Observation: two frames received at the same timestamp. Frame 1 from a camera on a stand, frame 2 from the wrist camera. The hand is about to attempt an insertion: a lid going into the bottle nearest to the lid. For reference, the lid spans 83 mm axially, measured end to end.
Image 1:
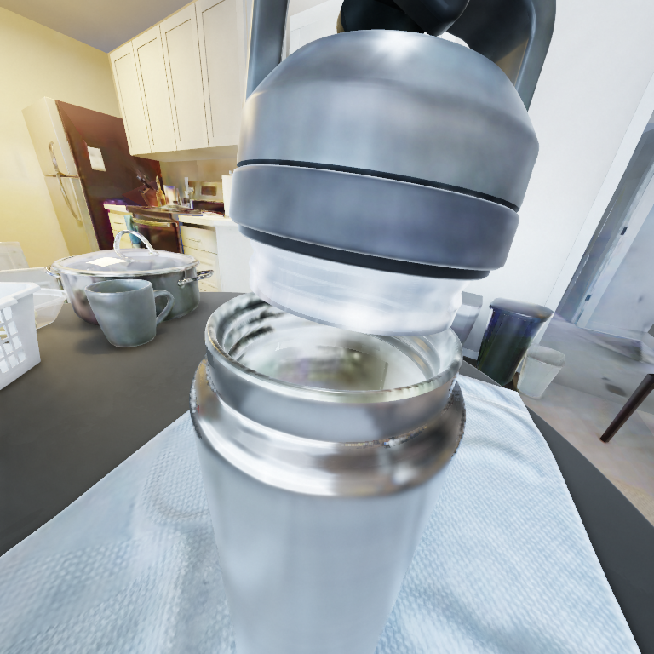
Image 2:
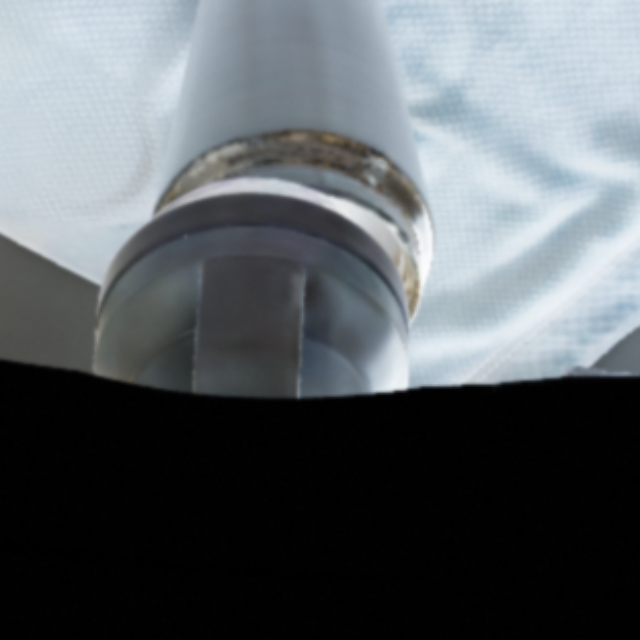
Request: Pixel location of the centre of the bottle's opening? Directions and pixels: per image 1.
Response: (334, 316)

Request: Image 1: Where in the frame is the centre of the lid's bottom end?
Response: (350, 292)

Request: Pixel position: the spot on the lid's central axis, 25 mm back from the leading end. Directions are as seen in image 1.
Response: (366, 215)

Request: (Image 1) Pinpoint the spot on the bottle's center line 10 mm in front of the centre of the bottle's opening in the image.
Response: (337, 285)

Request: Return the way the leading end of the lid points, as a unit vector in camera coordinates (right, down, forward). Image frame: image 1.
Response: [-0.16, 0.90, 0.39]

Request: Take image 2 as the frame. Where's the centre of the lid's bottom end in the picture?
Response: (254, 283)

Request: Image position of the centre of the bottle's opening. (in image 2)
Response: (291, 294)

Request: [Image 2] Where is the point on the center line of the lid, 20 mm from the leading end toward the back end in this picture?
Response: (252, 329)

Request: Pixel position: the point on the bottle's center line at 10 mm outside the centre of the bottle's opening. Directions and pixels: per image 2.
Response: (292, 318)

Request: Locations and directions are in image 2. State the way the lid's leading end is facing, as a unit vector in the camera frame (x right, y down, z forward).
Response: [0.02, -0.43, 0.90]

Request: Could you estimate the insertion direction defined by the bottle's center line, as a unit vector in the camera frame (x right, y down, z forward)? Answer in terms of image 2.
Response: [0.02, -0.50, 0.86]

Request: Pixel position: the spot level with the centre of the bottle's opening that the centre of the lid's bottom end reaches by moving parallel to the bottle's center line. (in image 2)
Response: (255, 272)

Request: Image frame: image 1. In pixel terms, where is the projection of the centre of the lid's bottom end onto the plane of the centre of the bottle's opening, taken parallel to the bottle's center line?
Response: (348, 305)

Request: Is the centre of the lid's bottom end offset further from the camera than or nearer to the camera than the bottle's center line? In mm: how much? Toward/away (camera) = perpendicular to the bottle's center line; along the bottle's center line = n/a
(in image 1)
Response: 12.4 mm further

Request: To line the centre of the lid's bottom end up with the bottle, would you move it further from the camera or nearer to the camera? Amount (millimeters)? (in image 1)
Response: 12.4 mm nearer

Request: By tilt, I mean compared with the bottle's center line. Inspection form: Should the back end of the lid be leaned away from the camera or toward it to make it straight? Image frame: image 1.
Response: The back end should be leaned 2° toward the camera.

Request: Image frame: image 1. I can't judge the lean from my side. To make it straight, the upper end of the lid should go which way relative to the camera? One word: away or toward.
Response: toward
